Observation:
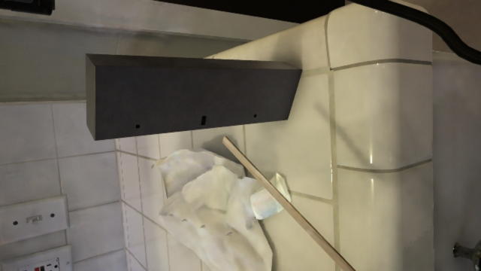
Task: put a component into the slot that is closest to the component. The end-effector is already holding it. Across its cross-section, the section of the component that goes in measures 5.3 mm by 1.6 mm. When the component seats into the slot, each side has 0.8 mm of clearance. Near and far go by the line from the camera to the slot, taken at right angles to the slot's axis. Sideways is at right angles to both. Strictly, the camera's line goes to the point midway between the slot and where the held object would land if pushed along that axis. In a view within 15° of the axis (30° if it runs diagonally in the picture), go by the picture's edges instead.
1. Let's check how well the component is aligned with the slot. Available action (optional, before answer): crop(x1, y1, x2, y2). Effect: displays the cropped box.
crop(170, 90, 270, 190)
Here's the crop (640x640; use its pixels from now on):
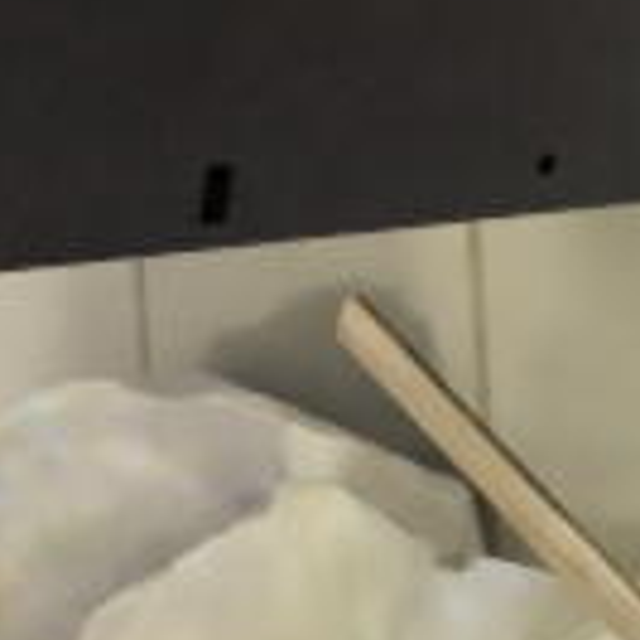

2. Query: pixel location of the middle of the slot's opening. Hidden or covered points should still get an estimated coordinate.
(216, 194)

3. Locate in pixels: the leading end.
(345, 311)

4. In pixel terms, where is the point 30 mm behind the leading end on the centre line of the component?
(558, 533)

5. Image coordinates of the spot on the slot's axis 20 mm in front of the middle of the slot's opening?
(314, 285)

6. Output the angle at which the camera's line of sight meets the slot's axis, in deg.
40°

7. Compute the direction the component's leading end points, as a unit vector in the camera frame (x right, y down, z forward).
[-0.65, -0.65, 0.40]

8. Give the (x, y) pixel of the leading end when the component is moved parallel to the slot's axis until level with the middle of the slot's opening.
(213, 189)

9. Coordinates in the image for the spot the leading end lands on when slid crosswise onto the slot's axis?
(348, 317)

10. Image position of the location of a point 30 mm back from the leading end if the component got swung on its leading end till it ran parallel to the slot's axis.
(530, 482)

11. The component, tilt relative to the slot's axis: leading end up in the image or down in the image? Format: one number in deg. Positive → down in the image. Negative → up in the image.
-3

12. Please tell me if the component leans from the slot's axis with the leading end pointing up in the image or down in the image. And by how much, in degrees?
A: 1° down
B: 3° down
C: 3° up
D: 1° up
C

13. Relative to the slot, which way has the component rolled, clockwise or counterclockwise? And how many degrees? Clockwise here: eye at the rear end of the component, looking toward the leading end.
Can't tell exactly from this view: probably between 21° clockwise and 8° counterclockwise. A closer look or another angle would help.

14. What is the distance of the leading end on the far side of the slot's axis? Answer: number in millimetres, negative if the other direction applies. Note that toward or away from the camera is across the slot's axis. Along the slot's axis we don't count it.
-1

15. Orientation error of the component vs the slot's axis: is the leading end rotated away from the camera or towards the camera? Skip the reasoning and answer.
Towards

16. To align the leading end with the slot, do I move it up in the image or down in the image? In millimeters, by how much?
0 mm
